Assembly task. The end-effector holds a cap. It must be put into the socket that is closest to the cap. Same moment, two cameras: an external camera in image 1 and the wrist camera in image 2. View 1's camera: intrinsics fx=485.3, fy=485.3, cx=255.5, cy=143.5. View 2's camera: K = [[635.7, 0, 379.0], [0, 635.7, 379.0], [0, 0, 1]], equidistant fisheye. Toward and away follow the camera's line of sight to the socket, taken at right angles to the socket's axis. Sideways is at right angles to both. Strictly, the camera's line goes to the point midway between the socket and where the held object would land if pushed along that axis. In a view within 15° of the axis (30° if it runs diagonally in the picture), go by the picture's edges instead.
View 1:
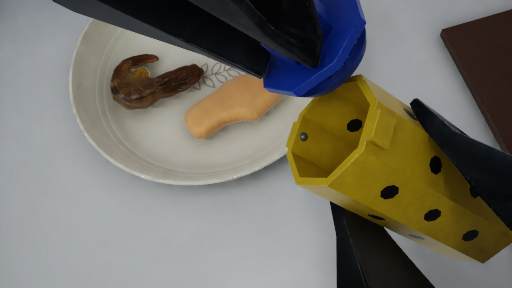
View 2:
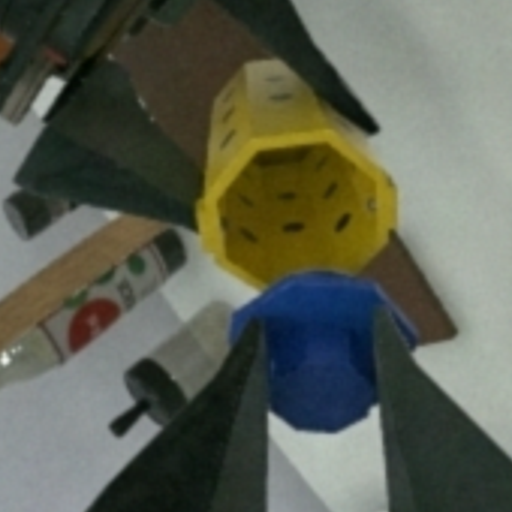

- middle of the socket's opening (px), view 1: [327, 130]
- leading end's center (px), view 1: [329, 61]
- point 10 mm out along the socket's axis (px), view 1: [308, 119]
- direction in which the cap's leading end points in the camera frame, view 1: [0.69, 0.48, 0.55]
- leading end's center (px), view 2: [320, 321]
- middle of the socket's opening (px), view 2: [299, 219]
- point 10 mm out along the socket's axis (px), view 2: [303, 236]
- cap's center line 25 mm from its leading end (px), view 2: [321, 388]
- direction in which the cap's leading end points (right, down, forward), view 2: [-0.08, -0.71, 0.70]
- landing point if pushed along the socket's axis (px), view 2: [317, 307]
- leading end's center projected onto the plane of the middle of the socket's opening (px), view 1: [342, 69]
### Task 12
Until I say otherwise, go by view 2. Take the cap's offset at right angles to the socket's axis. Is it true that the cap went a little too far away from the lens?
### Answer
Yes
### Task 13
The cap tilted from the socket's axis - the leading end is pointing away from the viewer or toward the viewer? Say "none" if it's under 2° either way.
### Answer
toward
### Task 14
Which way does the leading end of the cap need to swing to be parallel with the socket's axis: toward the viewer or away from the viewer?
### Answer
away
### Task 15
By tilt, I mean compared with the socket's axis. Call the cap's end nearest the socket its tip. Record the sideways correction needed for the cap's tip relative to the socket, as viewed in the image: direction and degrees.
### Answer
Left, 7.8°
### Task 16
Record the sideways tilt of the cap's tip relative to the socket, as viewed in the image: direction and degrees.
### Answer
Right, 7.8°
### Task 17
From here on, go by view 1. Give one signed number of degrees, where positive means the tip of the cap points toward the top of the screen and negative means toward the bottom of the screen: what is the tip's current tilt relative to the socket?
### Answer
-7.8
